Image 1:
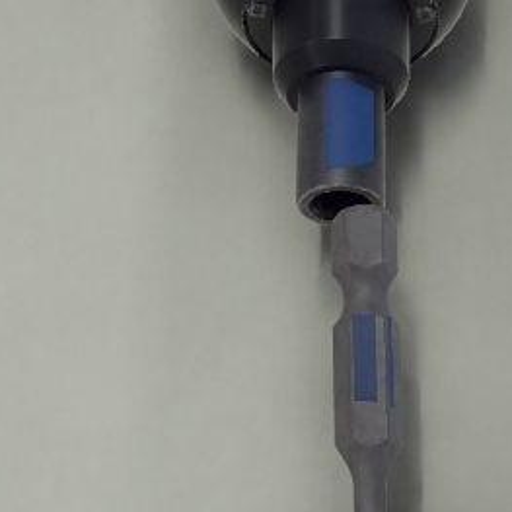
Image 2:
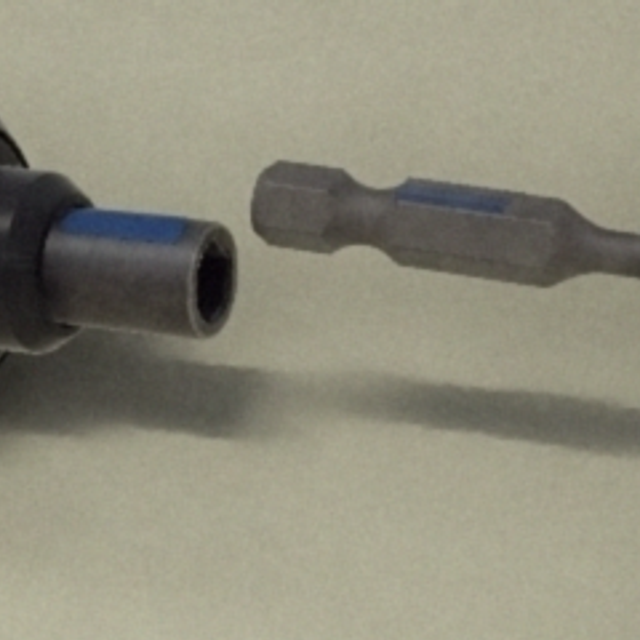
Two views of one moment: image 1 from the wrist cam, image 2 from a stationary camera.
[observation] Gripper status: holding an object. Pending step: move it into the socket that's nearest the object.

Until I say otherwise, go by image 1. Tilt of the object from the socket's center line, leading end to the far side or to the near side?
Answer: Near side
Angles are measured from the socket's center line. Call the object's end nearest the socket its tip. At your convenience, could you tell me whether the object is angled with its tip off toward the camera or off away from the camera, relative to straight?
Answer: Toward
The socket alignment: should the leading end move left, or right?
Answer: Left
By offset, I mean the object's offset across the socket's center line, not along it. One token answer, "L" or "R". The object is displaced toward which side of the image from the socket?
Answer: R
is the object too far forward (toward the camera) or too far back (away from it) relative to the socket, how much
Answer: too far forward, 7 mm
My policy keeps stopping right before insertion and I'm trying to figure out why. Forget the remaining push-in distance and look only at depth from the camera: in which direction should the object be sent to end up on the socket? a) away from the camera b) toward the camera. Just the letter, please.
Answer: a
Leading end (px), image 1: [363, 214]
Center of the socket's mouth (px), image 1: [341, 206]
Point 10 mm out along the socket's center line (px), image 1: [340, 286]
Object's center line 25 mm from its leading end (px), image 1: [369, 442]
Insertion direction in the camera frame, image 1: [0.00, -0.96, 0.28]
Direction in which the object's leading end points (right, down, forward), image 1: [-0.02, -0.98, 0.21]
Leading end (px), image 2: [261, 201]
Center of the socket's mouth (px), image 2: [214, 281]
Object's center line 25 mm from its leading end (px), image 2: [551, 243]
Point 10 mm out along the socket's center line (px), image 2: [320, 293]
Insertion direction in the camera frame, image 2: [-0.89, -0.18, 0.43]
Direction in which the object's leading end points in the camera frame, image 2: [-0.91, -0.22, 0.36]
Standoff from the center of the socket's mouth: 0.5 cm
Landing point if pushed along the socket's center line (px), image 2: [212, 196]
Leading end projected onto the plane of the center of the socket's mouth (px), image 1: [363, 175]
